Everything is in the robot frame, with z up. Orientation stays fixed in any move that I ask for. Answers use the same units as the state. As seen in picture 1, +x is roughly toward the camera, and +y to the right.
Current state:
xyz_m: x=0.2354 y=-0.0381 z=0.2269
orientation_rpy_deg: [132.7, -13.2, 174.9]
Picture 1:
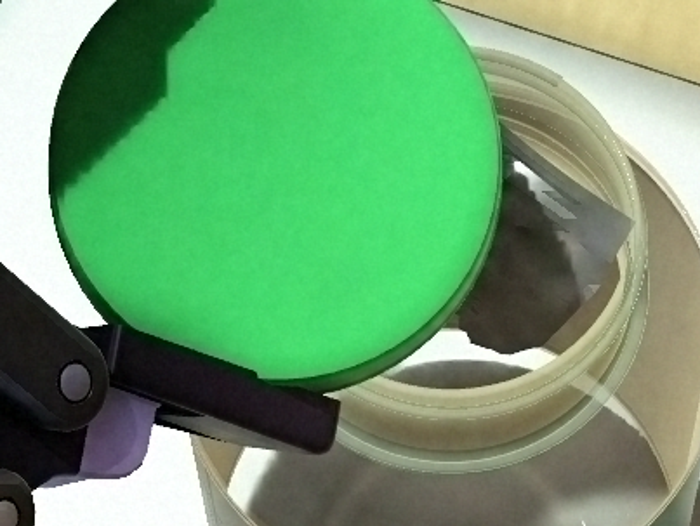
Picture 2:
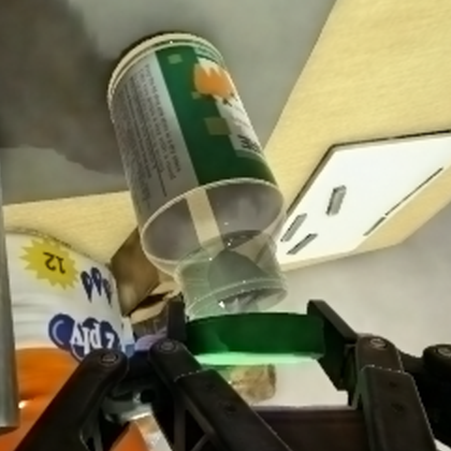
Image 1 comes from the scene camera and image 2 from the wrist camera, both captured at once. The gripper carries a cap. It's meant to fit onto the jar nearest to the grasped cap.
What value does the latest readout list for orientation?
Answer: [132.7, -13.2, 174.9]

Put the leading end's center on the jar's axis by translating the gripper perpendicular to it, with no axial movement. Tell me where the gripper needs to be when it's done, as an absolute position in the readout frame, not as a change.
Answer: x=0.2334 y=-0.0153 z=0.2269
